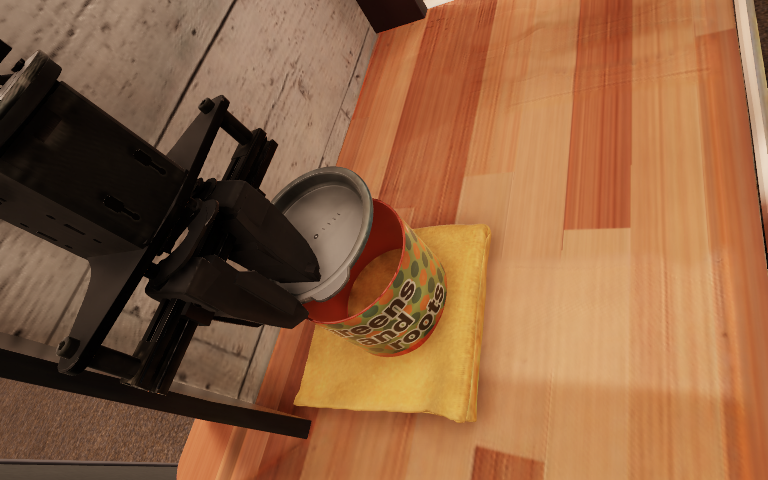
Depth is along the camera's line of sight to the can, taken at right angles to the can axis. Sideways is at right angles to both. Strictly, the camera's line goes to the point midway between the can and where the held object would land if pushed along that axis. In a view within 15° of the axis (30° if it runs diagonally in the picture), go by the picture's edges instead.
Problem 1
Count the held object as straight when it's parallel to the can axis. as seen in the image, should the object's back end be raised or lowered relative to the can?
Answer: it should be raised.
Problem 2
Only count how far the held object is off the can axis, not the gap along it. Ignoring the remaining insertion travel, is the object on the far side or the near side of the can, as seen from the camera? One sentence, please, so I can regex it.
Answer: It is on the far side.
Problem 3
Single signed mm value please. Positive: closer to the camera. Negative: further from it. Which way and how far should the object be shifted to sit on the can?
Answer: 6.5
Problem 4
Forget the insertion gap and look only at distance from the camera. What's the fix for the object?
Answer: Move it toward the camera.
